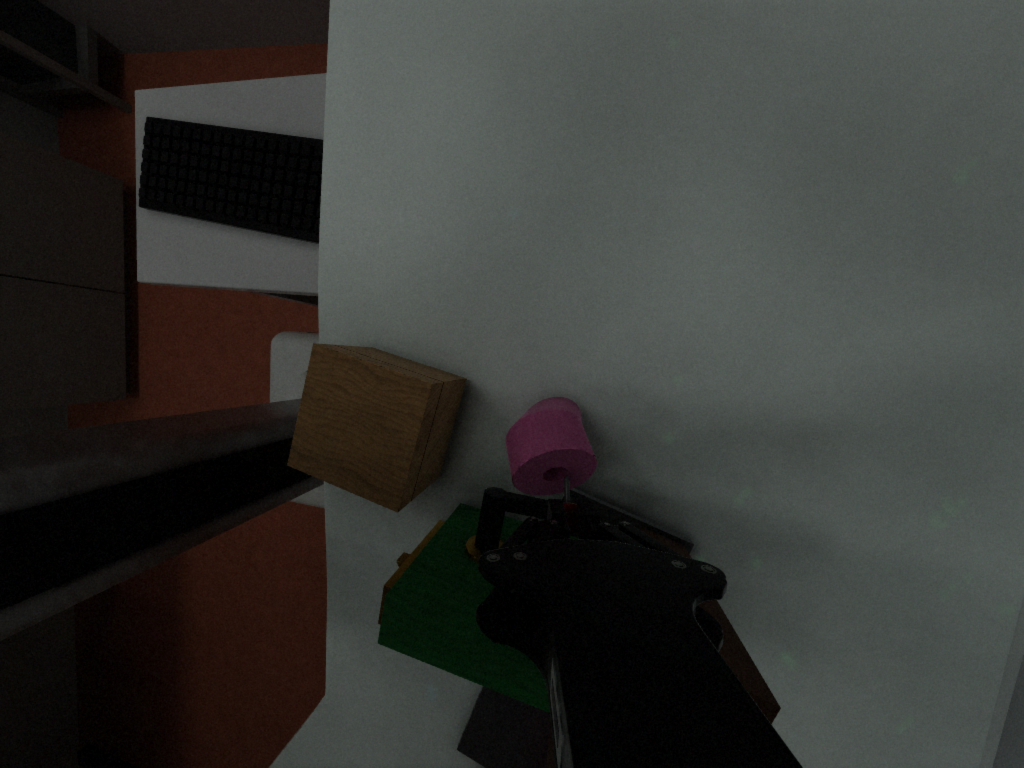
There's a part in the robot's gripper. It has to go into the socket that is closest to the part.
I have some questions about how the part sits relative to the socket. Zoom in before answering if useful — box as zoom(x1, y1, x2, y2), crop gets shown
zoom(510, 440, 610, 540)
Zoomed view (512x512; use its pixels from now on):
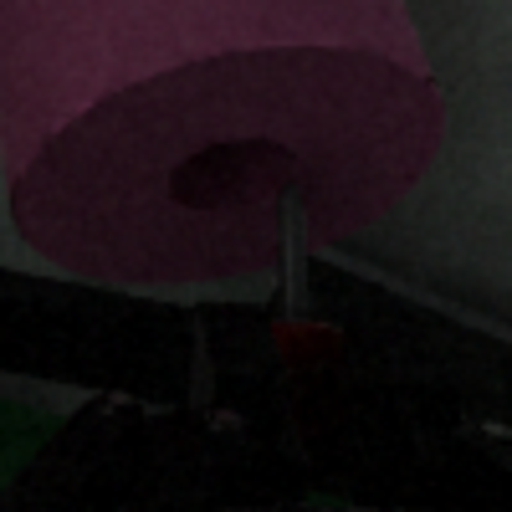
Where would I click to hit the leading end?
(289,181)
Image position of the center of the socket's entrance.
(230,175)
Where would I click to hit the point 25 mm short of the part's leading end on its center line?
(297,402)
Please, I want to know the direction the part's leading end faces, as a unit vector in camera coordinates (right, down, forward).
[0.05, -0.86, 0.50]
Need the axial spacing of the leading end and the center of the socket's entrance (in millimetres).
2.6 mm
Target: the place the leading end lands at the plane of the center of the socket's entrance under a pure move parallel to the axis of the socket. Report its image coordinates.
(283,161)
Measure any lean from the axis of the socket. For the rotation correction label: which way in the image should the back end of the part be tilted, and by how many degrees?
Right, 15°
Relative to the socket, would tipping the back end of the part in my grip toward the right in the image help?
Yes
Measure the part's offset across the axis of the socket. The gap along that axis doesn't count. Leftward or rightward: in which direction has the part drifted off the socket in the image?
Rightward
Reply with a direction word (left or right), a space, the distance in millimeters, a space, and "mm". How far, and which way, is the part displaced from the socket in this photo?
right 6.6 mm
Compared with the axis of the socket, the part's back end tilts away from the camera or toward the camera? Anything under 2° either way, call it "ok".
Away
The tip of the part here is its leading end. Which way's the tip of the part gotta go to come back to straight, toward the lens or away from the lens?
Away
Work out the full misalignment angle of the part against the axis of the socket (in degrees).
20°
